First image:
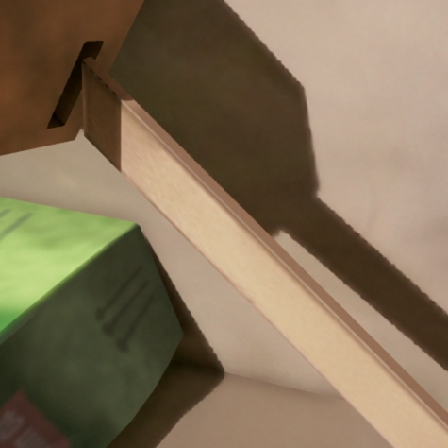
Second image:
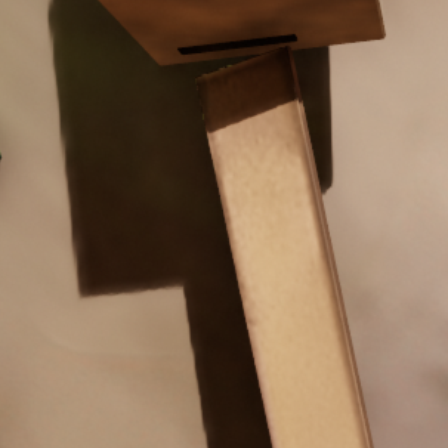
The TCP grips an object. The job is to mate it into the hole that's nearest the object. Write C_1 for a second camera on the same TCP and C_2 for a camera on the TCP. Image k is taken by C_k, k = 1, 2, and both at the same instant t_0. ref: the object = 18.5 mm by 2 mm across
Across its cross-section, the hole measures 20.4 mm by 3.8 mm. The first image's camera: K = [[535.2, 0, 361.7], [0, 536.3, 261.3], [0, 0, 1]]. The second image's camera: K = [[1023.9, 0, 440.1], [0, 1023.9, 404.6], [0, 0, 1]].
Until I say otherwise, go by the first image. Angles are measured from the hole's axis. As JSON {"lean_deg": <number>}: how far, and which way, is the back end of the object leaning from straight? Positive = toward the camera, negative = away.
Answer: {"lean_deg": 4}

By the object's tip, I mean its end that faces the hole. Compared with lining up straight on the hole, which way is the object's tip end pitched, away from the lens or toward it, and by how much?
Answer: Away from the lens, 4°

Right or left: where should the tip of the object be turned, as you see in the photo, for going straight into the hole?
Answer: right

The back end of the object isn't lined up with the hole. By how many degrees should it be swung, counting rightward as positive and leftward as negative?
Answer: -3°

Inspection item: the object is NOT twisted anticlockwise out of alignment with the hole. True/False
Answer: False
